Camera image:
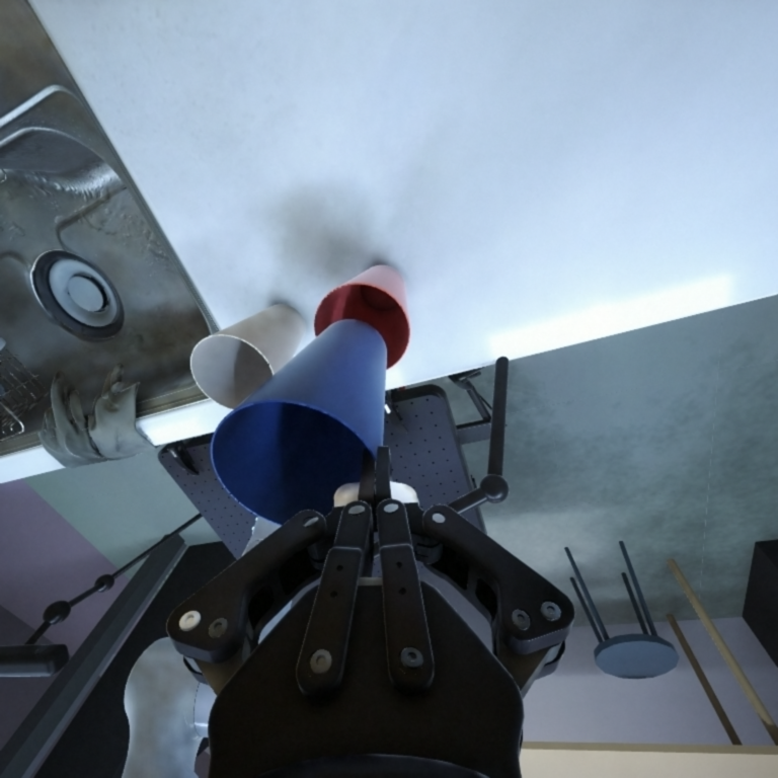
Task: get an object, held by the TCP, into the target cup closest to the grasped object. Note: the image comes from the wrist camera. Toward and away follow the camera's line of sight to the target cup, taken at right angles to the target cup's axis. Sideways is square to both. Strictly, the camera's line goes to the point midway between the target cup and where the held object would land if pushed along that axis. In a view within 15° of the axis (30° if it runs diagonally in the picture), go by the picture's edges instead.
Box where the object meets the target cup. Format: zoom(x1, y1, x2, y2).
zoom(170, 200, 490, 520)
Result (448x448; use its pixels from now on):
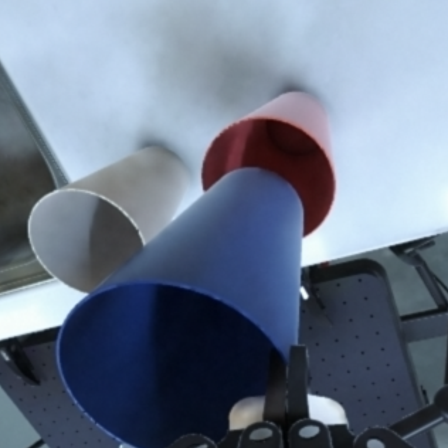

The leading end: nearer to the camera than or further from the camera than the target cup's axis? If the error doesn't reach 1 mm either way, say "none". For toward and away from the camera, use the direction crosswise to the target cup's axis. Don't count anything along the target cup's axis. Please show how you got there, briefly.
Leading end at (256, 211), target cup at (268, 185)
Gap along the axis ≈ 26.1 mm
Pushed straight in, it lands at (264, 195)
Its miss has a component of 11.1 px further from the camera
Scale that way ≈ 1.36 px/mm
Offset = 11.1 / 1.36 = 8.2 mm
So: further
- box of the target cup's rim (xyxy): [203, 118, 334, 243]
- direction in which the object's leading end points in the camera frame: [0.12, -0.51, 0.85]
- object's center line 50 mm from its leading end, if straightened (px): (238, 248)
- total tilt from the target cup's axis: 0°
